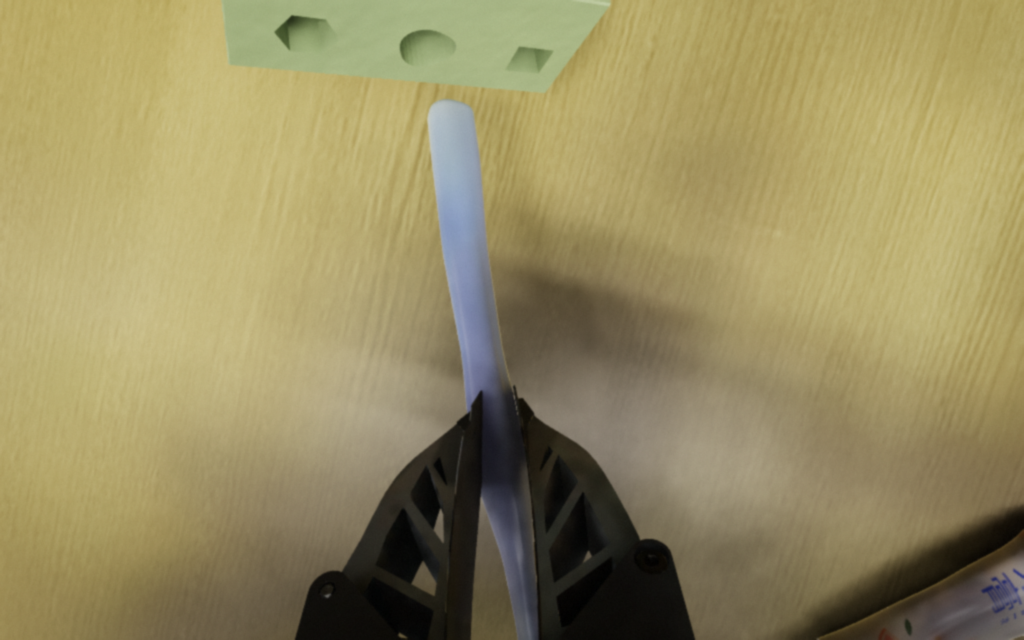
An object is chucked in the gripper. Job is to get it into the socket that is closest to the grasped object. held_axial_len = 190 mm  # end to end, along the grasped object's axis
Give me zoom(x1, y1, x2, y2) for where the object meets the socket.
zoom(260, 0, 570, 310)
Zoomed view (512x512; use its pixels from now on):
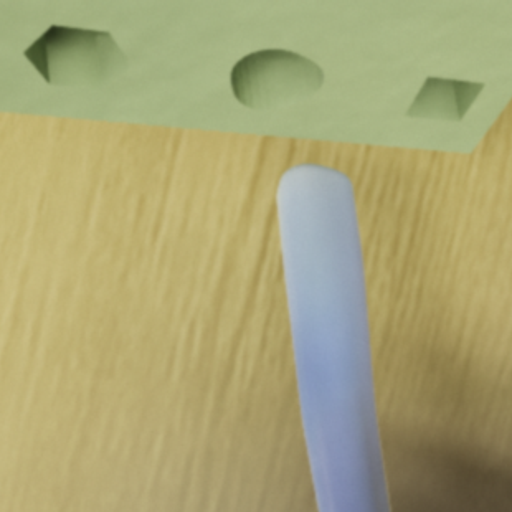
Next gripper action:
Move the object 3.9 mm to the left and 5.7 mm nearer to the camera. Then guide it straight in.
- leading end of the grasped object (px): (310, 177)
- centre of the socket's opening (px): (275, 81)
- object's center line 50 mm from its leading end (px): (345, 434)
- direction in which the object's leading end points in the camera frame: [-0.14, -0.97, 0.18]
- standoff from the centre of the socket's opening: 16.4 mm
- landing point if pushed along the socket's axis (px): (298, 98)
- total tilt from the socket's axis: 1°
